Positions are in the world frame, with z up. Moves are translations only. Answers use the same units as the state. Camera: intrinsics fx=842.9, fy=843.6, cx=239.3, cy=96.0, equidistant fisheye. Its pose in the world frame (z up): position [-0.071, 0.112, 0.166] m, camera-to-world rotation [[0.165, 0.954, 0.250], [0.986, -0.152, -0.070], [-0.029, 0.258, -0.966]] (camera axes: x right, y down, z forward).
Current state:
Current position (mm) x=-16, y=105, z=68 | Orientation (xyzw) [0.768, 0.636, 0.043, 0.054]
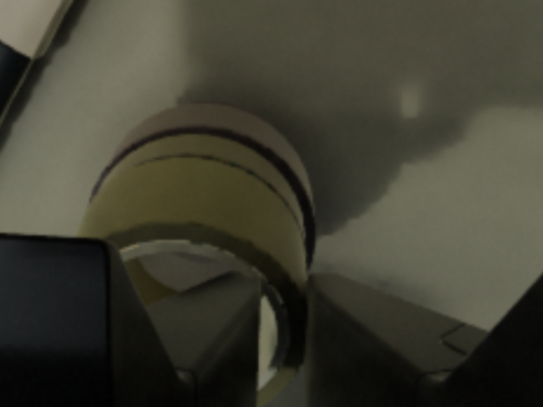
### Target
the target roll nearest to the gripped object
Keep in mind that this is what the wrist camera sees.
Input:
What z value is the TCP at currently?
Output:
68 mm

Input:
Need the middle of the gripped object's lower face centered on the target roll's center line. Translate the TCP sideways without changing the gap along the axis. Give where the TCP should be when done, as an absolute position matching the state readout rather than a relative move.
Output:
x=-8, y=103, z=68

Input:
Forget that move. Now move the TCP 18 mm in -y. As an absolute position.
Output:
x=-16, y=87, z=68
